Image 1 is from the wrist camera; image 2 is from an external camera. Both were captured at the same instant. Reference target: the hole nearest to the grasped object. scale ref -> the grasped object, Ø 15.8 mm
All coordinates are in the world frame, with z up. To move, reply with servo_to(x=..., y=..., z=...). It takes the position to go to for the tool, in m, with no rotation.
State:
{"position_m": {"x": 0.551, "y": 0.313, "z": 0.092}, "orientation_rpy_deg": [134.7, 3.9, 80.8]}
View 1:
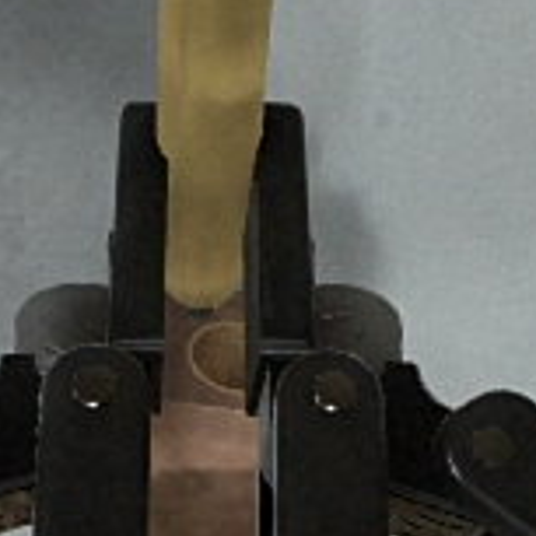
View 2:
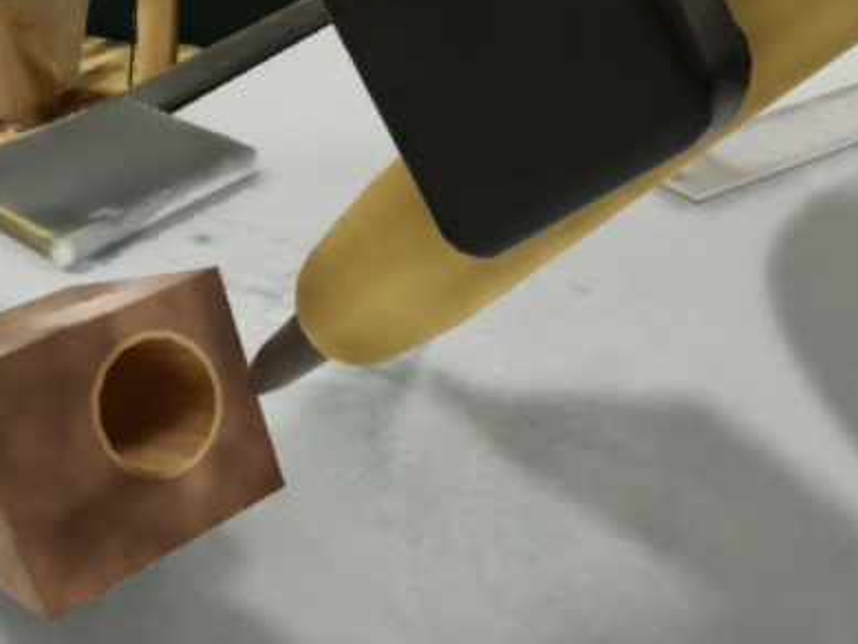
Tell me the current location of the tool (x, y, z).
{"x": 0.551, "y": 0.313, "z": 0.092}
